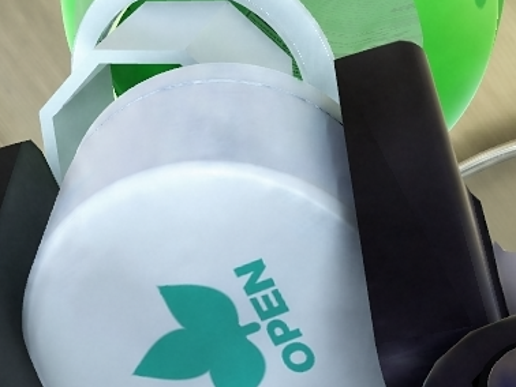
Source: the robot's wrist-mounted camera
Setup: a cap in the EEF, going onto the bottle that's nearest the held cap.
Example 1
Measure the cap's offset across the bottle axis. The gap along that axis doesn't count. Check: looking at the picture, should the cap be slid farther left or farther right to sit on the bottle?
Farther left
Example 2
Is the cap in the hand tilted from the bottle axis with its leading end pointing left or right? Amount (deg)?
12° left
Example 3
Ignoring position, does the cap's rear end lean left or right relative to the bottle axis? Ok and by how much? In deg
12° right
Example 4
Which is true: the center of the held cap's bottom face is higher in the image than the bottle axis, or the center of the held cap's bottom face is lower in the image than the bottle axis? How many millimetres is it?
0.5 mm lower
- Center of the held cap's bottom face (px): [228, 210]
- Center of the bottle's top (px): [151, 157]
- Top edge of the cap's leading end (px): [227, 59]
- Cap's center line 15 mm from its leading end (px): [219, 301]
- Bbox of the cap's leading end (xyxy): [68, 60, 389, 345]
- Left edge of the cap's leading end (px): [67, 208]
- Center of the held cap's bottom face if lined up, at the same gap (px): [123, 193]
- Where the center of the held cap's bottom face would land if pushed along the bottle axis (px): [248, 172]
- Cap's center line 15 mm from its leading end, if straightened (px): [181, 296]
